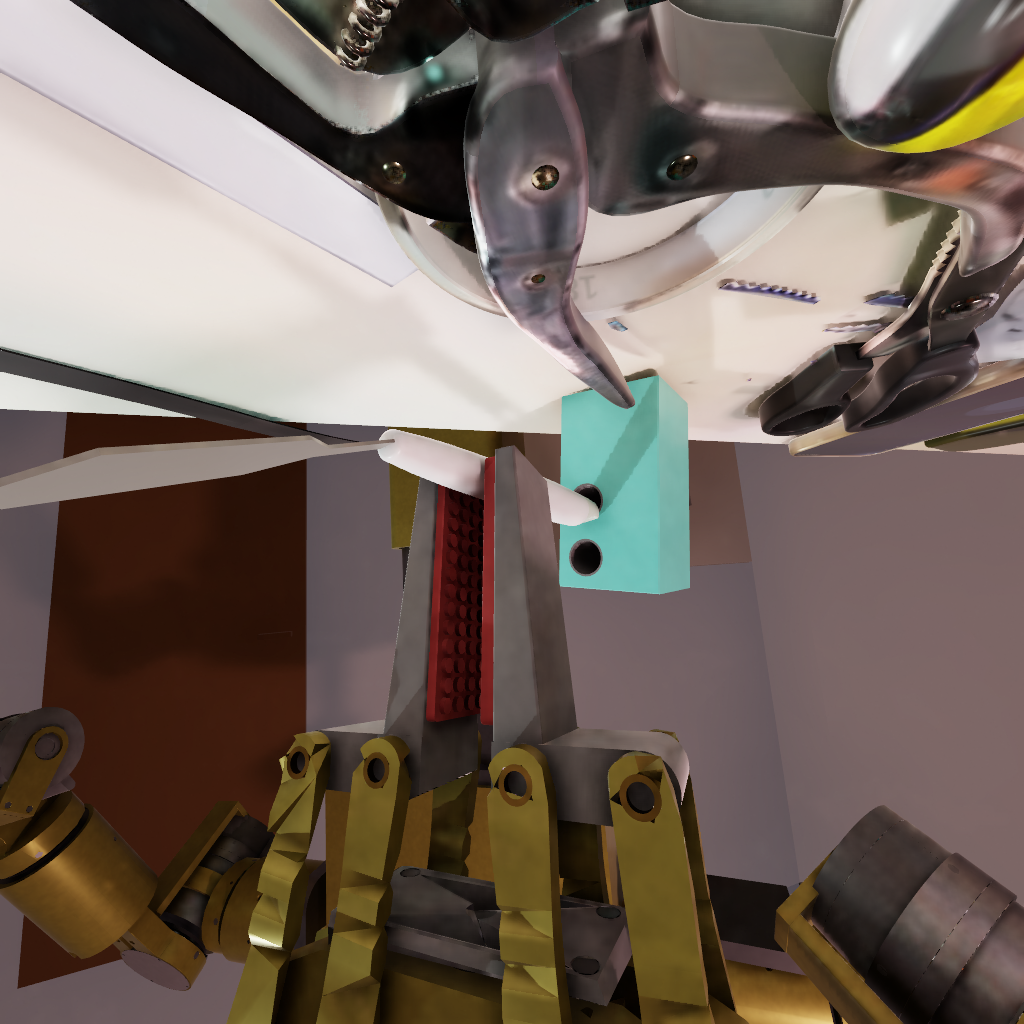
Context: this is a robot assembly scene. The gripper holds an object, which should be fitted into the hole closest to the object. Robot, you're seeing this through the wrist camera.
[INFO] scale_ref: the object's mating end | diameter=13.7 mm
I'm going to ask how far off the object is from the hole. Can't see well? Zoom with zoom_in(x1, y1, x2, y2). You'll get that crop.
zoom_in(510, 460, 640, 590)
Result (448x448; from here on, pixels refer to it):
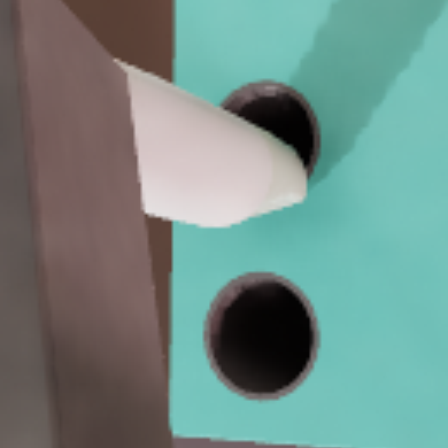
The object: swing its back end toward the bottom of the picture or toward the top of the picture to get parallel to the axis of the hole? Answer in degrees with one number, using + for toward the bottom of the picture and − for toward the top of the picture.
3
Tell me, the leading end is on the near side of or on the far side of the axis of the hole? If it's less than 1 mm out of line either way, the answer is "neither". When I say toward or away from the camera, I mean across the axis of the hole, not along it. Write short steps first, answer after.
Leading end at [270, 189], hole at [261, 143]
Gap along the axis ≈ 0.8 mm
Pushed straight in, it lands at [273, 189]
Its miss has a component of 20.1 px to the near side
Scale that way ≈ 6.68 px/mm
Offset = 20.1 / 6.68 = 3.0 mm
So: near side
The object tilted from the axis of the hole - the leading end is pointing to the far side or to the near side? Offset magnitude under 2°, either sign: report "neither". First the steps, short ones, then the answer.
If it were straight, the object would be seen about 27° from end-on
It's seen about 16° from end-on
Its back end leans 27 - 16 = 11° to the near side, so its leading end points to the far side
So: far side
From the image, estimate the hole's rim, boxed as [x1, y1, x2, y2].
[211, 87, 314, 200]
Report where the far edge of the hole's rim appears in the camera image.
[212, 135]
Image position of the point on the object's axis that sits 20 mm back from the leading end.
[227, 174]
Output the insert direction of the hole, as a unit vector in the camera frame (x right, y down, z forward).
[0.60, 0.08, 0.80]
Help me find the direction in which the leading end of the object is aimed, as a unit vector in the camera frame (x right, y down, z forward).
[0.42, 0.09, 0.90]
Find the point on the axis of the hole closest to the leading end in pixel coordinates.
[258, 143]
